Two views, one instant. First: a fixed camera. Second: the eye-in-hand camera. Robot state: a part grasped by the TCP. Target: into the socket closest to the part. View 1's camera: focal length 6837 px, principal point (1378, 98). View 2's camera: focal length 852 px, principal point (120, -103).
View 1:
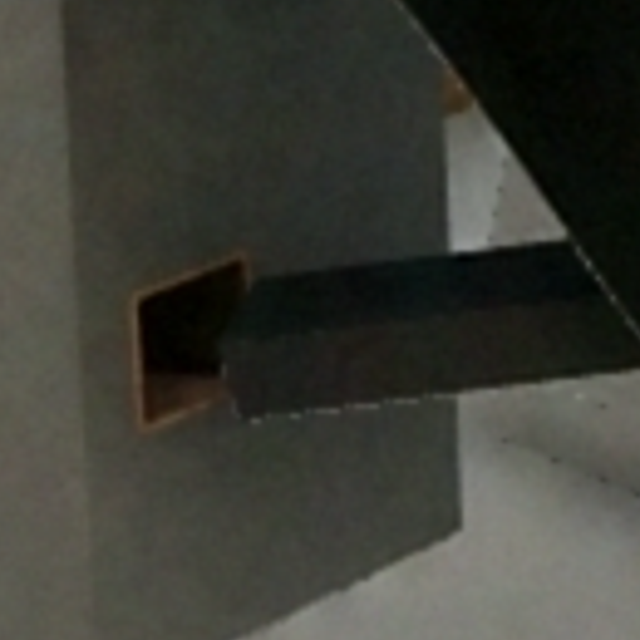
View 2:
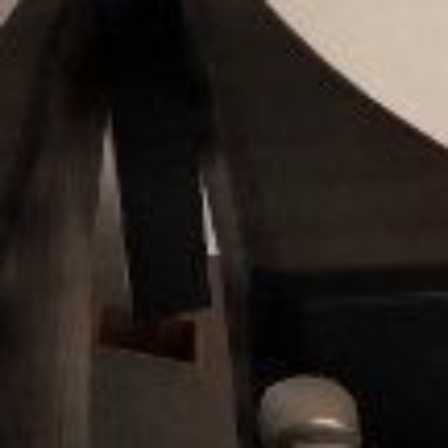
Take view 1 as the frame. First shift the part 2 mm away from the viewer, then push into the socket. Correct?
Not yet. Tilt the part's back end 12° toward the bottom of the picture and 12° toward the viewer, pivoting on its leading end. Turn it 13° clockwise, as seen from its back end. Then make that move, and slide it straight in.

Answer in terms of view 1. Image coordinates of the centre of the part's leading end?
(246, 349)

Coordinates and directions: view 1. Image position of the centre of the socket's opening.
(194, 340)

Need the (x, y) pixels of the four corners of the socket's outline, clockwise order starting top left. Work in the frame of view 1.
(137, 300), (243, 257), (249, 380), (143, 426)

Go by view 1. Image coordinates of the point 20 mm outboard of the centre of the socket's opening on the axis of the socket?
(412, 362)

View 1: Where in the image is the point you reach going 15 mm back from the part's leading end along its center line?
(427, 326)

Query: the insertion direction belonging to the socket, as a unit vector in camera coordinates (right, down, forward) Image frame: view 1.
[-0.92, -0.07, 0.39]

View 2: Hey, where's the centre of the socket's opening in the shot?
(147, 332)

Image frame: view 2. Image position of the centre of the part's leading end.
(168, 300)

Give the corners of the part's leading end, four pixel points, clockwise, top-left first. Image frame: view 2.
(126, 291), (201, 276), (212, 308), (134, 324)

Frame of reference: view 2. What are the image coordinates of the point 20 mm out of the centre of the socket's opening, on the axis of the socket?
(170, 213)

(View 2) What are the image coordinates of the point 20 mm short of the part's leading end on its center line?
(157, 187)

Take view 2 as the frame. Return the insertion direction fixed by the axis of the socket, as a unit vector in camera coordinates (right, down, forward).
[-0.17, 0.98, 0.14]

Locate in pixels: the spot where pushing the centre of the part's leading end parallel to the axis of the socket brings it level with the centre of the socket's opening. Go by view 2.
(161, 336)

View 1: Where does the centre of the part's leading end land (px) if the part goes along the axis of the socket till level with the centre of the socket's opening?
(178, 342)
